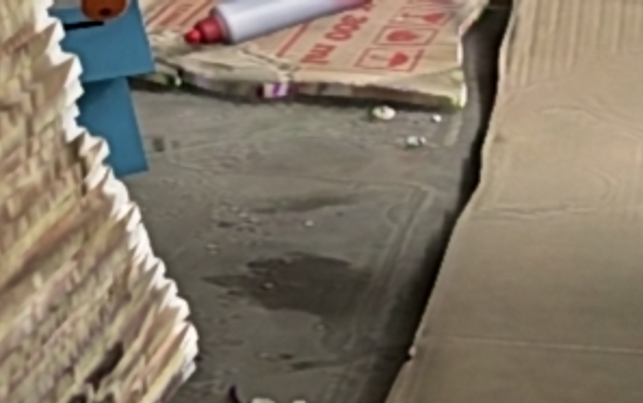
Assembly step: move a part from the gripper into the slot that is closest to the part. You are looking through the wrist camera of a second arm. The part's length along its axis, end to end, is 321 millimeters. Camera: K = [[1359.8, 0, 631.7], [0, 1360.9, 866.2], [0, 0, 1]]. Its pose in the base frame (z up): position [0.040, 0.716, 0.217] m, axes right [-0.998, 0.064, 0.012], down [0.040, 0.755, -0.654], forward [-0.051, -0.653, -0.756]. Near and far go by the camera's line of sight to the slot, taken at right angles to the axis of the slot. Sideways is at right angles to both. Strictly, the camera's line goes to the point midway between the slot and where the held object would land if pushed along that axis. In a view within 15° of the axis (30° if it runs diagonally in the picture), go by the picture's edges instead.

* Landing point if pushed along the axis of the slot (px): (87, 22)
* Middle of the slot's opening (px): (80, 25)
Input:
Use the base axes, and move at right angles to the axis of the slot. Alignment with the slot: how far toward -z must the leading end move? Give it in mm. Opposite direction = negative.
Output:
0
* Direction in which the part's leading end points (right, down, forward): [-0.37, 0.04, 0.93]
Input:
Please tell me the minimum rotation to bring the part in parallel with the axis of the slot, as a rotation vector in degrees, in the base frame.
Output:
[-26, -18, 3]
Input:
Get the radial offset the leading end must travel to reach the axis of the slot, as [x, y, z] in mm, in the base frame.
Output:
[2.0, 1.4, -0.4]
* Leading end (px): (104, 20)
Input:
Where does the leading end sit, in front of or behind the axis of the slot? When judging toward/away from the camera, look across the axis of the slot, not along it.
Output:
Behind
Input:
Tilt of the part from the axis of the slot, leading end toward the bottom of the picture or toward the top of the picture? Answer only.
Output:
Down
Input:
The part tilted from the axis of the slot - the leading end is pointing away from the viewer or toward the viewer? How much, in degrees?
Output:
Hard to tell from this view: somewhere between 1° toward and 37° away. I'd look again from closer, or from another side.
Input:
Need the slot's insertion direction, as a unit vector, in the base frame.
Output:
[0.52, -0.81, -0.28]
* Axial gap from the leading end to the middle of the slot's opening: 18 mm
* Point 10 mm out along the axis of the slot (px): (89, 24)
